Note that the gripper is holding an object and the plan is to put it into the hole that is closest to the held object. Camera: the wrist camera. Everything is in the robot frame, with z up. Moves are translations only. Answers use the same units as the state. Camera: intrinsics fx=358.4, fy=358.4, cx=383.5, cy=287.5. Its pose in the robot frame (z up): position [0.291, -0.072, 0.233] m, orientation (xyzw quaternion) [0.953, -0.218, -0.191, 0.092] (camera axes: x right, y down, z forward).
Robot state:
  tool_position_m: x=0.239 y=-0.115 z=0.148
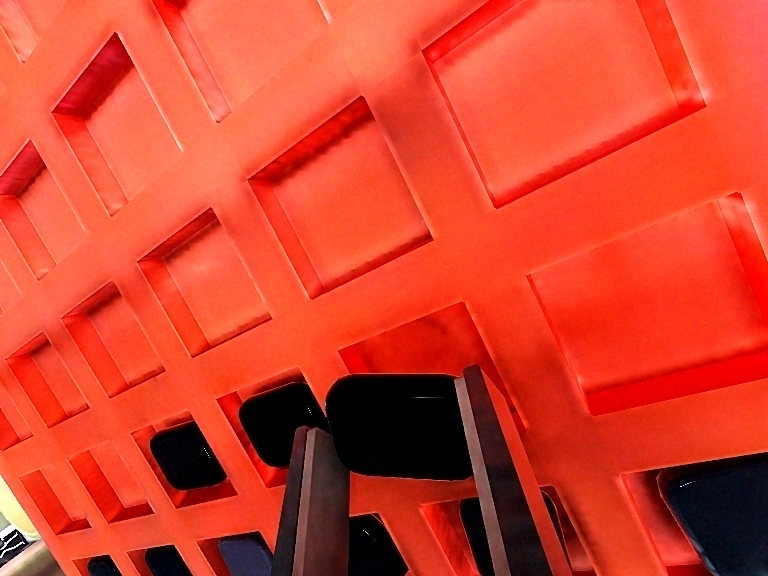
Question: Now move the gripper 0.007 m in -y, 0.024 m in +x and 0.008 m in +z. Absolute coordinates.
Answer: x=0.263 y=-0.122 z=0.156
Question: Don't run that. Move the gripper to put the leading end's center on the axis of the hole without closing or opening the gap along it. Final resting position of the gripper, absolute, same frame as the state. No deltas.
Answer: x=0.239 y=-0.118 z=0.148
